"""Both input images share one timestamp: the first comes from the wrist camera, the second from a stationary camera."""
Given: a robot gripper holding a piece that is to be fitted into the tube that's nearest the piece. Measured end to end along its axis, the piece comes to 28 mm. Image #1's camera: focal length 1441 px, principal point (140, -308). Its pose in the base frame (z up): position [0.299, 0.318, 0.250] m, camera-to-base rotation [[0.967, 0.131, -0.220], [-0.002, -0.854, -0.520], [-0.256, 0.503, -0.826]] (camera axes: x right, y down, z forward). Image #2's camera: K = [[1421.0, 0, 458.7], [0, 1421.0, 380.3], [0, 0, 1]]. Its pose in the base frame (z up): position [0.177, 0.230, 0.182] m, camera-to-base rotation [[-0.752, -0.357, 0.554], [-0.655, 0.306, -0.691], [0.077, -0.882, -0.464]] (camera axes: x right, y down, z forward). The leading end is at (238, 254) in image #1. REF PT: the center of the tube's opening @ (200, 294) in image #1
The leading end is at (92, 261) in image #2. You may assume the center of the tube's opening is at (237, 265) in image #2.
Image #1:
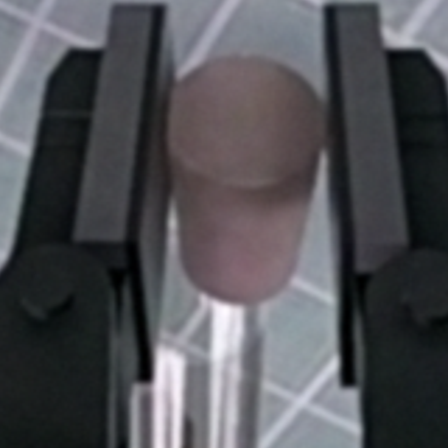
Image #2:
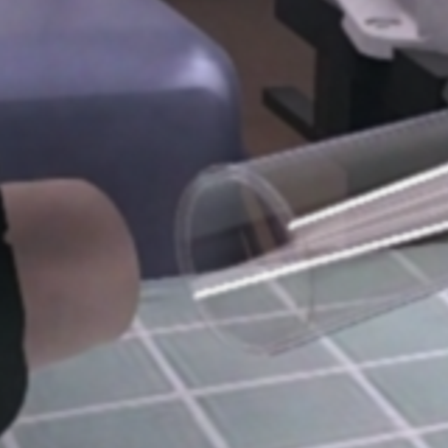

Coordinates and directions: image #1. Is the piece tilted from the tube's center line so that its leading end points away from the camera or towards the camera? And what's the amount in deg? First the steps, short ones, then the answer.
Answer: Leading end at (238, 254)
20 mm back along its center line: (243, 156)
If it were straight, that would be at (243, 149)
The difference has a component of 6.9 px towards the camera
At about 6.5 px/mm, that's 6.9 / 6.5 = 1.1 mm
Its tail end leans asin(1.1 / 20) = 3° that way, so its leading end points away from the camera
=> Away, 3°
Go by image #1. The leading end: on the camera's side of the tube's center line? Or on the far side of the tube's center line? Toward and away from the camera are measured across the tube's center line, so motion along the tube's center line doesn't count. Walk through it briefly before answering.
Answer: Image #1: leading end at (238, 254), tube at (200, 294)
Image #2: leading end at (92, 261), tube at (237, 265)
Let g be the gap along the axis, d the offset away from image #1's camera, and s the offset to the right in image #1
s ≈ 4.9 mm
In image #1 it looks 5.1 mm out along the axis: 0.58 g + 0.81 d - 0.02 s = 5.1
In image #2 it looks -4.5 mm across the axis (down is positive): 0.94 d - 0.33 s = -4.5
Solving: g = 13.2 mm, d = -3.1 mm
=> Camera's side
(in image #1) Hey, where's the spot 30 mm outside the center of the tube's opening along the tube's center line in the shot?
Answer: (204, 144)
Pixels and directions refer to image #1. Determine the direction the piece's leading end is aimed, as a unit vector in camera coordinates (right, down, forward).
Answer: [0.01, 0.82, 0.57]
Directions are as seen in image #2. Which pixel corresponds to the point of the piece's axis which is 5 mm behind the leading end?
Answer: (45, 271)
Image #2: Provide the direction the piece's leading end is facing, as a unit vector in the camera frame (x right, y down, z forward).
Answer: [0.66, -0.25, 0.71]
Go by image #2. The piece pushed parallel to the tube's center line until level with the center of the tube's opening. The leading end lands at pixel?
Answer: (201, 229)
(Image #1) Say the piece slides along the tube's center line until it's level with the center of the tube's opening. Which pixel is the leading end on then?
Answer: (235, 317)
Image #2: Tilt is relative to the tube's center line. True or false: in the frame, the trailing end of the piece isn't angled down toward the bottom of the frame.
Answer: True
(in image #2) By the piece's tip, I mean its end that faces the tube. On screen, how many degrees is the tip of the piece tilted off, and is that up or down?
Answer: 3°, down
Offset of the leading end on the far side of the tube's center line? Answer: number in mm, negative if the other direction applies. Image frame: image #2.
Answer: 3.7
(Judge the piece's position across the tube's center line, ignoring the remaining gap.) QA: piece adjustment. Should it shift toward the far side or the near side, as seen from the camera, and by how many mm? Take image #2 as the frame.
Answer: Near side, 3.7 mm
